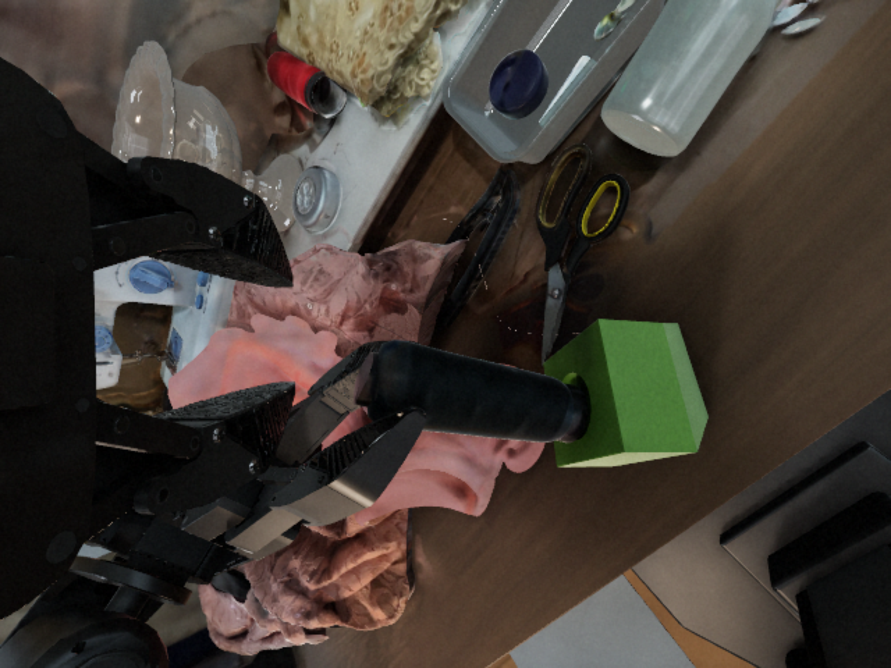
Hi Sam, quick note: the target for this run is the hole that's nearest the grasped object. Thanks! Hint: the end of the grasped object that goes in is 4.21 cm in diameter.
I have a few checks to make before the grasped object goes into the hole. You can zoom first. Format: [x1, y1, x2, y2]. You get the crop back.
[290, 230, 660, 600]
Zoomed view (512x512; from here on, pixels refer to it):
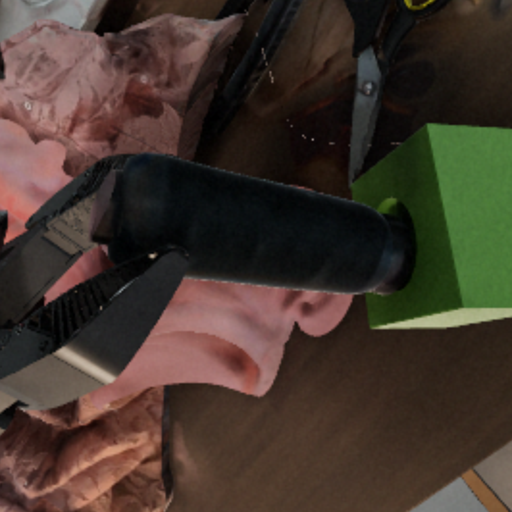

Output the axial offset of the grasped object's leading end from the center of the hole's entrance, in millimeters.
5.0 mm

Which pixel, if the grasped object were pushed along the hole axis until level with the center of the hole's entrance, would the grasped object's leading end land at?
[397, 254]

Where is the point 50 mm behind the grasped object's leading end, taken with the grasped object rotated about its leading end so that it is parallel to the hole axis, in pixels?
[283, 252]

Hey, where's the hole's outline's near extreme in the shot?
[416, 243]

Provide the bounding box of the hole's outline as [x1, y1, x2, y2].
[370, 197, 416, 291]

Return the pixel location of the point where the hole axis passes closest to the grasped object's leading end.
[382, 243]

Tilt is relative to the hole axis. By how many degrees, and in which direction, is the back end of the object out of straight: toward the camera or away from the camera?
6°, toward the camera

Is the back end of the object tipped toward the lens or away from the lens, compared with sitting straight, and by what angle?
Toward the lens, 6°

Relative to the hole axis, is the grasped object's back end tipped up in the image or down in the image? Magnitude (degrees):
up, 8°

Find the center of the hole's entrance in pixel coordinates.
[391, 243]

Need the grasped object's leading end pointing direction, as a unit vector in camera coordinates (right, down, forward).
[0.94, 0.20, 0.26]

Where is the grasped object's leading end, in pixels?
[387, 253]
